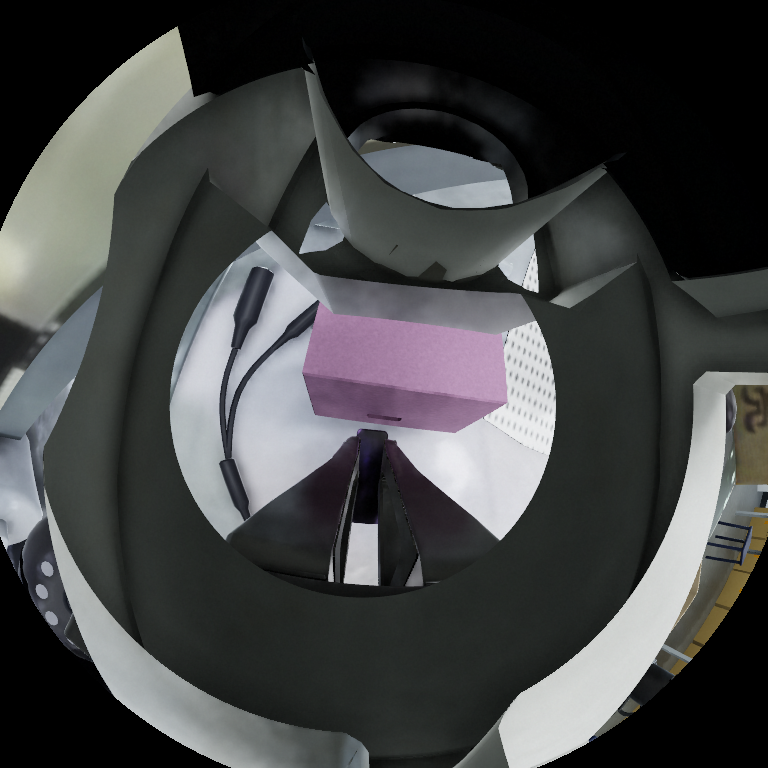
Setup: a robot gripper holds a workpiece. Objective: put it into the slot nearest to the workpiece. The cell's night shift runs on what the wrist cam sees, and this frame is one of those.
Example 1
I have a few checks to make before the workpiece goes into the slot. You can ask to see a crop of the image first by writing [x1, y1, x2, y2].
[270, 340, 460, 530]
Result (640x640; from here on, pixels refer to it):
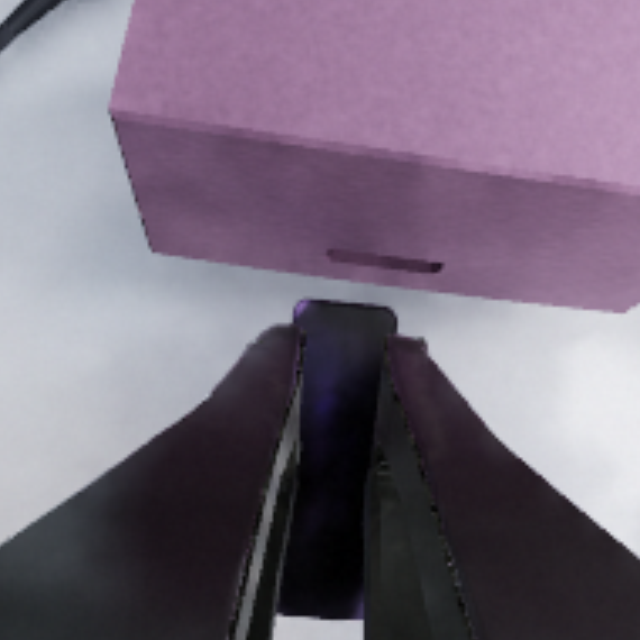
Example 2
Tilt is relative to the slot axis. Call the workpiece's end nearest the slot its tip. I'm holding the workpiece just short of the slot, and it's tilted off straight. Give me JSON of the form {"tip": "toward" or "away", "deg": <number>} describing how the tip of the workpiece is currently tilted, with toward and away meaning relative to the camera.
{"tip": "toward", "deg": 9.3}
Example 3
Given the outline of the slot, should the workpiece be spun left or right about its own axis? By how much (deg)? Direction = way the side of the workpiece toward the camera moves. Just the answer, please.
right, 2.5°
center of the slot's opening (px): (383, 261)
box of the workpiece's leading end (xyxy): [294, 296, 399, 308]
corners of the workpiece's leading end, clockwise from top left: (294, 296), (399, 306), (396, 308), (294, 298)
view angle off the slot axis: 74.5°
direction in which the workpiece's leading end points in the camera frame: [0.09, -0.97, 0.22]
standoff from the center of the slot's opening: 0.58 cm
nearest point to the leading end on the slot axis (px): (379, 307)
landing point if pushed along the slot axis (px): (351, 256)
